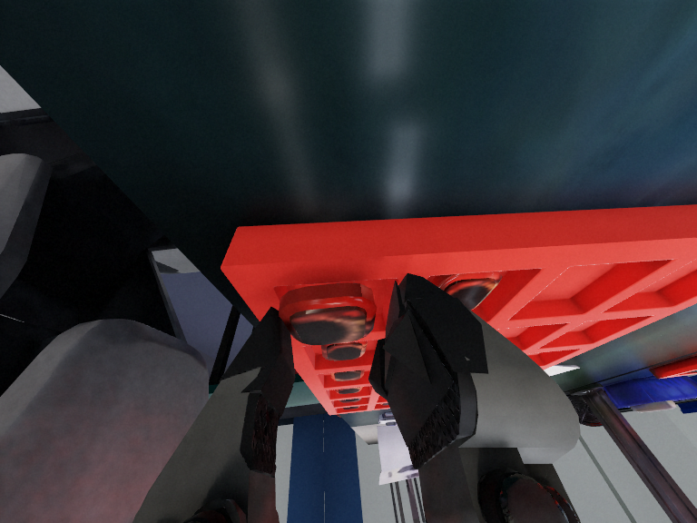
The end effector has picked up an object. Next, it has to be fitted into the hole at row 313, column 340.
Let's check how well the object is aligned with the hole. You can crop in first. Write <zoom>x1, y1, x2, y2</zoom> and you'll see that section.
<zoom>170, 60, 540, 430</zoom>
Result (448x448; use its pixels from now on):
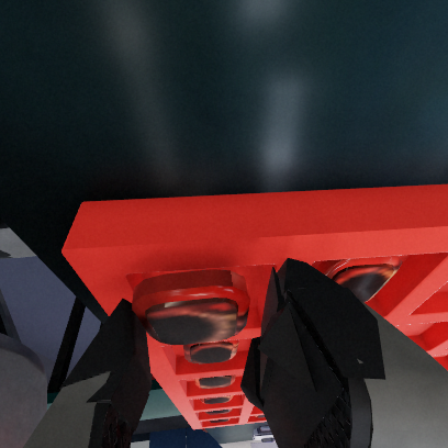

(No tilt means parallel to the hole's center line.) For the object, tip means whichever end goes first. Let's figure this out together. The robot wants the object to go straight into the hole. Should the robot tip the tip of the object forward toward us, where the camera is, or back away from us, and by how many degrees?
Back away from us, 4 degrees.

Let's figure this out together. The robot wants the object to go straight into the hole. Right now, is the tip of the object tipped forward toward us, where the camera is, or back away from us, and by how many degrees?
Forward toward us, 4 degrees.

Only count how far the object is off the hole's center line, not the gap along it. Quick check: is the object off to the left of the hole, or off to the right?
It's off to the left.

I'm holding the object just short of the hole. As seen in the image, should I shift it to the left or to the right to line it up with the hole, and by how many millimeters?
To the right, 4 mm

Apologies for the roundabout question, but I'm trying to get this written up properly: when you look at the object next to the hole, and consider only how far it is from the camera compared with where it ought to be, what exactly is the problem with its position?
It's too close to the camera

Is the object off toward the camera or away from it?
toward

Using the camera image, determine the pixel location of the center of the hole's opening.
[206, 306]

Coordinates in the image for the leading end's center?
[194, 297]

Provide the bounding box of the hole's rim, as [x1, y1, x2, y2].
[124, 262, 280, 338]

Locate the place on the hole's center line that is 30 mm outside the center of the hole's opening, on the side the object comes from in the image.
[212, 388]

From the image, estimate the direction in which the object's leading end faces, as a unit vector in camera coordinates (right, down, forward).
[-0.10, -0.79, 0.61]

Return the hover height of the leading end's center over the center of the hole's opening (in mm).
9

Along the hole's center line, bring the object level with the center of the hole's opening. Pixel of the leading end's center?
[193, 275]

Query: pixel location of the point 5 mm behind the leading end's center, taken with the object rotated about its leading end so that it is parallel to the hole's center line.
[194, 312]

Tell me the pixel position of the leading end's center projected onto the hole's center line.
[208, 326]
